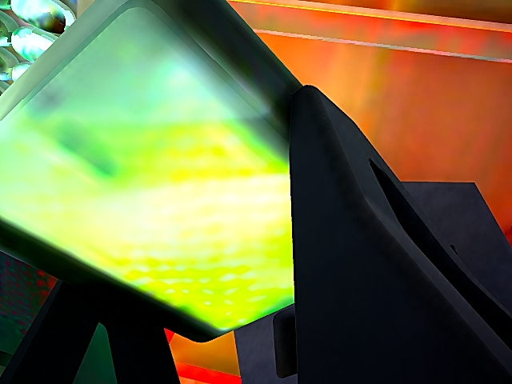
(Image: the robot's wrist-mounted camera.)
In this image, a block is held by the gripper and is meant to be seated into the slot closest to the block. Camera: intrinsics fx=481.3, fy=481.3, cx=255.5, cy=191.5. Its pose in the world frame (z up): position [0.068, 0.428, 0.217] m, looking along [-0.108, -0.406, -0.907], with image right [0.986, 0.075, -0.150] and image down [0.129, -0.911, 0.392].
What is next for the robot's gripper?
Tilt the block's rear end 9.8° to the right and 8.6° toward the bottom of the picture, pivoting on its leading end. Shift the block 4 mm to the right and 1 mm toward the bottom of the picture. Then push it straight in.
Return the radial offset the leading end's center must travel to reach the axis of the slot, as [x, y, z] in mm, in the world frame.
[3.4, 1.3, 1.3]
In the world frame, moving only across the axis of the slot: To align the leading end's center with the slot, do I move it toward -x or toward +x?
+x
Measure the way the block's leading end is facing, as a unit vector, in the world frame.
[0.63, -0.66, -0.41]
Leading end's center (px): (294, 270)
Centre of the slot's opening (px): (363, 313)
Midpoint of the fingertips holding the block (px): (201, 187)
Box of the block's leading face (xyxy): [202, 191, 405, 340]
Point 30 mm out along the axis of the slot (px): (318, 278)
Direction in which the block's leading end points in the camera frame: [0.63, 0.52, 0.58]
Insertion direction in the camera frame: [0.49, 0.45, 0.75]
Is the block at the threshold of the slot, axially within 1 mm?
No
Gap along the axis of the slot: 35 mm
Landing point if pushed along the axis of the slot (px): (349, 312)
